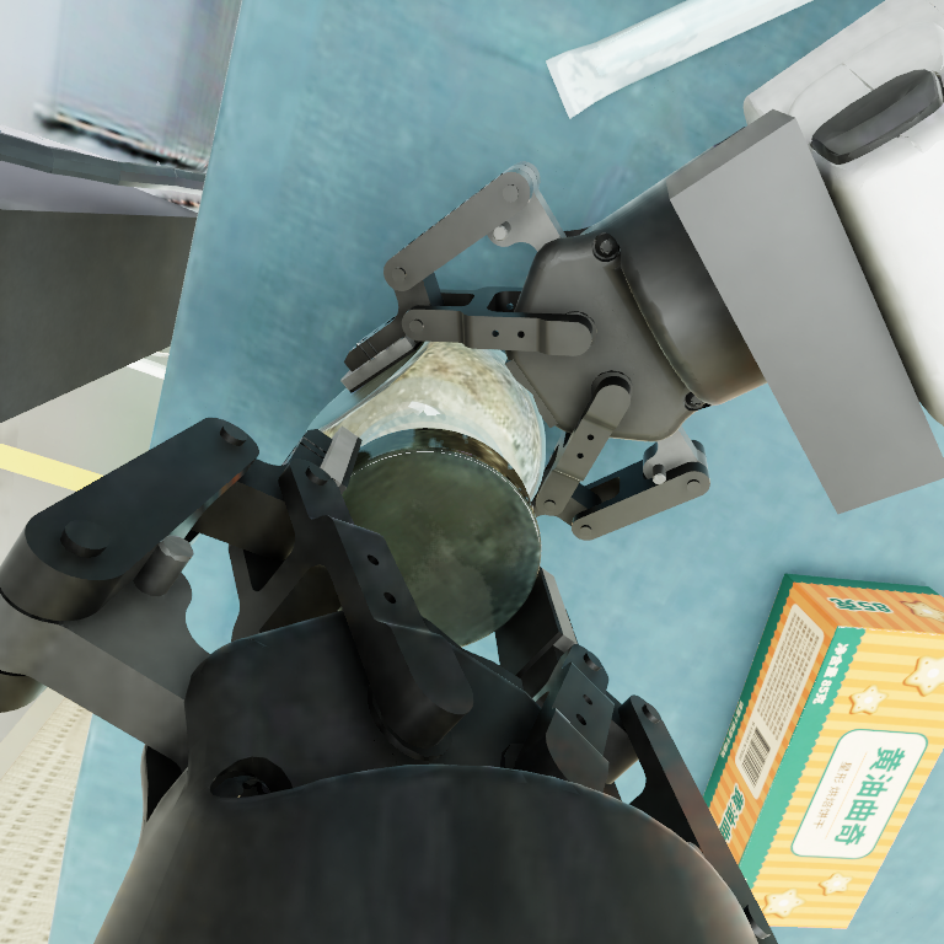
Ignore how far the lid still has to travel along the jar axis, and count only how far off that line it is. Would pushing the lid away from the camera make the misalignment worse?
No
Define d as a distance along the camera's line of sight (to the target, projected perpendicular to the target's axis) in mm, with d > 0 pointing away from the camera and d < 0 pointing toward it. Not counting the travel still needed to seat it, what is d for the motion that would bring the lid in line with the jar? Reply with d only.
2.9
